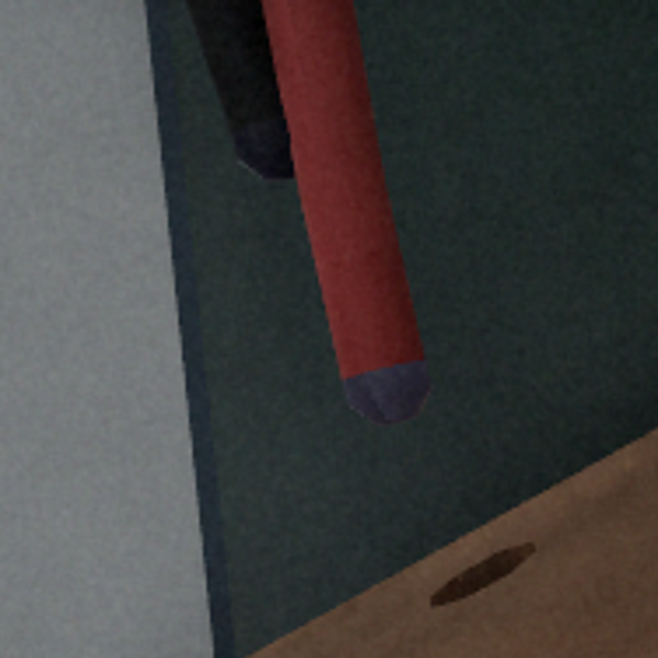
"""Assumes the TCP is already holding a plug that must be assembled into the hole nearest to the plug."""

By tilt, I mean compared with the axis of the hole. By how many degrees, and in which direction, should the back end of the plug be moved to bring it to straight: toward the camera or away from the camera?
13.1°, toward the camera

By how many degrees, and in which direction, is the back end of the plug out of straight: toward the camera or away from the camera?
13.1°, away from the camera

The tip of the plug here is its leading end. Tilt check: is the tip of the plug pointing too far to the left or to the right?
left

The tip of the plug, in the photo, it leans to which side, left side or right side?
left
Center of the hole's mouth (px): (482, 574)
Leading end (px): (398, 423)
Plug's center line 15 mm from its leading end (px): (328, 167)
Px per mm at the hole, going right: 16.7
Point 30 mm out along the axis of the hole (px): (214, 113)
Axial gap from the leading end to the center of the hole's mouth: 10.2 mm
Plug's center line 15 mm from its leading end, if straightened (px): (262, 190)
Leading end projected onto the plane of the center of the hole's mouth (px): (486, 573)
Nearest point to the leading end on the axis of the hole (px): (395, 424)
